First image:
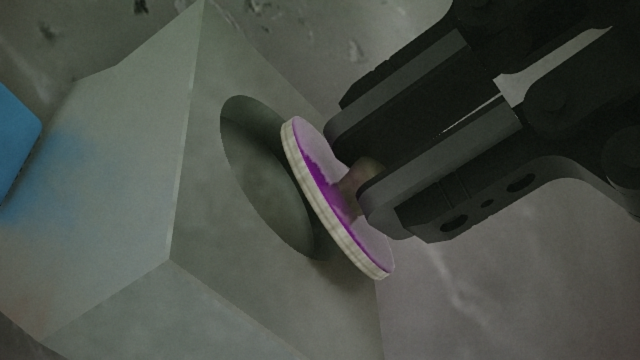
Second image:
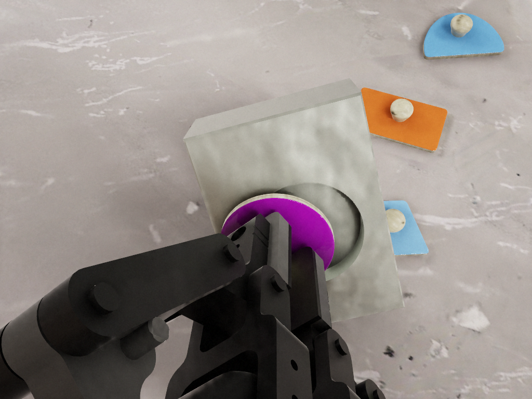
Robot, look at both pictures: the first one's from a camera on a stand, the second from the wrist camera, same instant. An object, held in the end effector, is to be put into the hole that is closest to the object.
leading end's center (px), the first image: (332, 200)
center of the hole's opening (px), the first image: (285, 175)
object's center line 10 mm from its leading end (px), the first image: (368, 178)
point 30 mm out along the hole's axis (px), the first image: (392, 107)
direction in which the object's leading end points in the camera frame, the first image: [-0.83, 0.52, 0.21]
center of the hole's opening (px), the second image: (307, 235)
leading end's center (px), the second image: (277, 241)
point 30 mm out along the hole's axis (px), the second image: (312, 275)
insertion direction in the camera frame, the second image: [0.02, -0.37, 0.93]
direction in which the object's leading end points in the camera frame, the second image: [0.08, -0.52, 0.85]
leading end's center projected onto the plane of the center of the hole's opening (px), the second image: (277, 235)
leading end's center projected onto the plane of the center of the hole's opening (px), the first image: (315, 211)
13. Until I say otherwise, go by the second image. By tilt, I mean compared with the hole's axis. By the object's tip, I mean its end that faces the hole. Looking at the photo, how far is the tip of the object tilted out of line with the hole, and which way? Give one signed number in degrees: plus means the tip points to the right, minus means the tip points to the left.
4°
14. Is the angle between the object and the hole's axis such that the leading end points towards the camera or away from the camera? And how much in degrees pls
towards, 10 deg
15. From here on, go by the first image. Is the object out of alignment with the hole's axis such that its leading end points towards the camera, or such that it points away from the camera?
towards
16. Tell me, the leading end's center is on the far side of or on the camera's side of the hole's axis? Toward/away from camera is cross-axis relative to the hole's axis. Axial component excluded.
far side
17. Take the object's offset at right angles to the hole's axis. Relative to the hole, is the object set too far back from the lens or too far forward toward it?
Too far back from the lens, 4.0 mm.
